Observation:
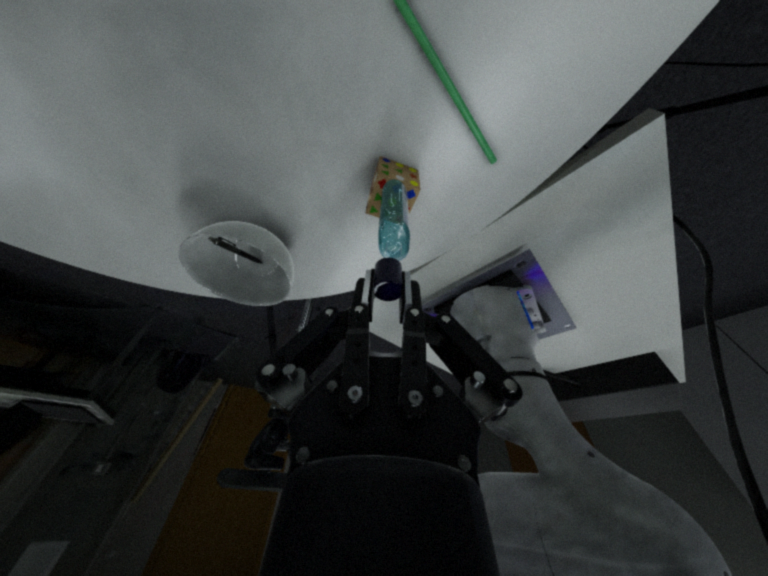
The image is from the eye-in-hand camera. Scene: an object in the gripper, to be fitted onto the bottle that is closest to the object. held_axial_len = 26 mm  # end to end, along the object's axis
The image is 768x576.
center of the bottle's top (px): (393,244)
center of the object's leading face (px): (388,267)
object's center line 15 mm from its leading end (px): (388,280)
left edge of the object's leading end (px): (374,267)
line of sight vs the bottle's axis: 38.5 degrees
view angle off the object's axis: 42.4 degrees
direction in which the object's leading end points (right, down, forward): [0.01, -0.74, 0.68]
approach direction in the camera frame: [0.03, -0.75, 0.66]
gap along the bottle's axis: 39.3 mm
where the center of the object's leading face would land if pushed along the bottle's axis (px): (389,238)
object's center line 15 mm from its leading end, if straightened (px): (388,281)
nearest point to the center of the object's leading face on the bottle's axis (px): (393,274)
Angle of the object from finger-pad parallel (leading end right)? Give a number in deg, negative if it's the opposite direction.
-1.9
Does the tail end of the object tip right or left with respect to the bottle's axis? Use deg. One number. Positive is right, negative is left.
1.0
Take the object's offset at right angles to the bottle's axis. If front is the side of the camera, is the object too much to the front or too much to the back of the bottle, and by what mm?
Too much to the front, 7.8 mm.
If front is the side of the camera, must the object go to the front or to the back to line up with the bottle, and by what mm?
To the back, 7.8 mm.
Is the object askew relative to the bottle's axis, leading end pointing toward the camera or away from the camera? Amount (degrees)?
1.6 degrees away
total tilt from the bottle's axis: 1.9 degrees
